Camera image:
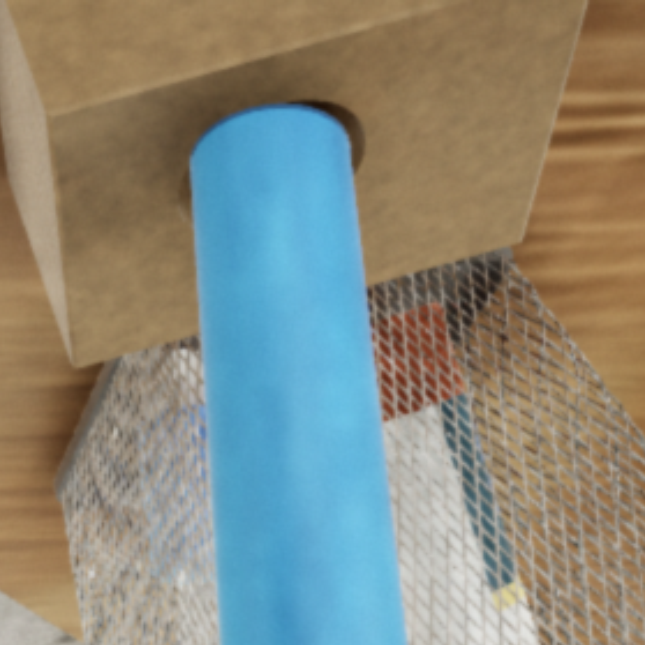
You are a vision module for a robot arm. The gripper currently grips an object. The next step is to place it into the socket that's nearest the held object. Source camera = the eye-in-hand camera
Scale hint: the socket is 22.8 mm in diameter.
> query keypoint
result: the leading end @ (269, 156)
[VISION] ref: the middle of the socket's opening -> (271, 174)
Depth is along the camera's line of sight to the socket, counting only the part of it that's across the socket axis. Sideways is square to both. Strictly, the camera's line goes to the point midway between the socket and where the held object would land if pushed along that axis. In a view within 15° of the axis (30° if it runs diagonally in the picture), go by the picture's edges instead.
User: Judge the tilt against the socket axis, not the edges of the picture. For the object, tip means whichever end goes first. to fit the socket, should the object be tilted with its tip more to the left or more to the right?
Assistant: left
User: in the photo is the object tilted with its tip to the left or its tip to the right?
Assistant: right
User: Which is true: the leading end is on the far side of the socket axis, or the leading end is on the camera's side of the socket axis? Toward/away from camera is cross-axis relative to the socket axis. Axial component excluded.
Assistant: Camera's side
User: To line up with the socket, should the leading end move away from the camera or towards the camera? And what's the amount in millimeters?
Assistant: Away, 13 mm
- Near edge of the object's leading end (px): (249, 107)
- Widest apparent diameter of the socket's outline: 202 px
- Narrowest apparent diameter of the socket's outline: 118 px
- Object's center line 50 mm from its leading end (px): (307, 581)
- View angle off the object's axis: 54 degrees
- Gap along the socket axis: 7 mm
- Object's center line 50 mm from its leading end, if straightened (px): (432, 547)
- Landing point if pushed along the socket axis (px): (247, 104)
